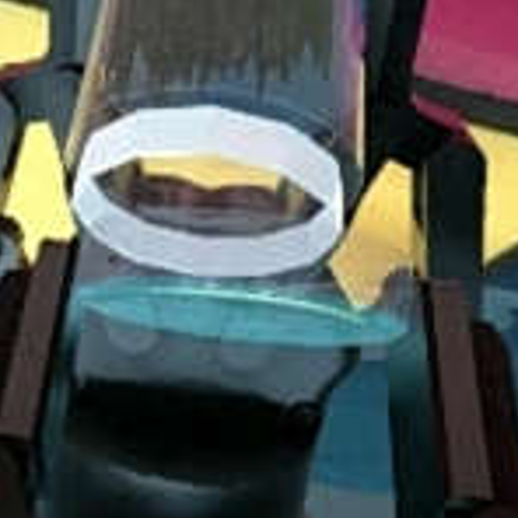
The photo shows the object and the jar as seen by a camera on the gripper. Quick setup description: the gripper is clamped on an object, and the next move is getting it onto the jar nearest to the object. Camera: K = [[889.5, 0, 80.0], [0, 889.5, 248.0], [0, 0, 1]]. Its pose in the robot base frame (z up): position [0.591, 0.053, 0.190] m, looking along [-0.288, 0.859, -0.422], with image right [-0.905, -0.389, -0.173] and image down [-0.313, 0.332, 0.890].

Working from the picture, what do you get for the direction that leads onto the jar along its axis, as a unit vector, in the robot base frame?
[0.00, 0.00, -1.00]

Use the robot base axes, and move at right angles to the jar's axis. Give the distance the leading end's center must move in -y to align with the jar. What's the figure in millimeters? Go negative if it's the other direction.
-7.6

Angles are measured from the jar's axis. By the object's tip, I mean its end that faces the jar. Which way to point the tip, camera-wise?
Away from the camera.

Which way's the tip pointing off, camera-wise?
Toward the camera.

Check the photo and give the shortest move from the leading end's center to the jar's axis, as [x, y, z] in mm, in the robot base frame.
[4.4, 7.6, 0.0]

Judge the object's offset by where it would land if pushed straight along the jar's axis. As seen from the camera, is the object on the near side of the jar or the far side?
near

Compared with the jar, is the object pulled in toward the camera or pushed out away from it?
Pulled in
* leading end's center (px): (242, 250)
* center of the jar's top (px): (202, 222)
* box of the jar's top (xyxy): [72, 149, 339, 277]
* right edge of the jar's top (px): (339, 237)
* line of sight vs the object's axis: 78 deg
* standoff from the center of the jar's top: 7.1 mm
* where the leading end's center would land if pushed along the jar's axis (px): (246, 214)
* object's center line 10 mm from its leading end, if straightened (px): (236, 304)
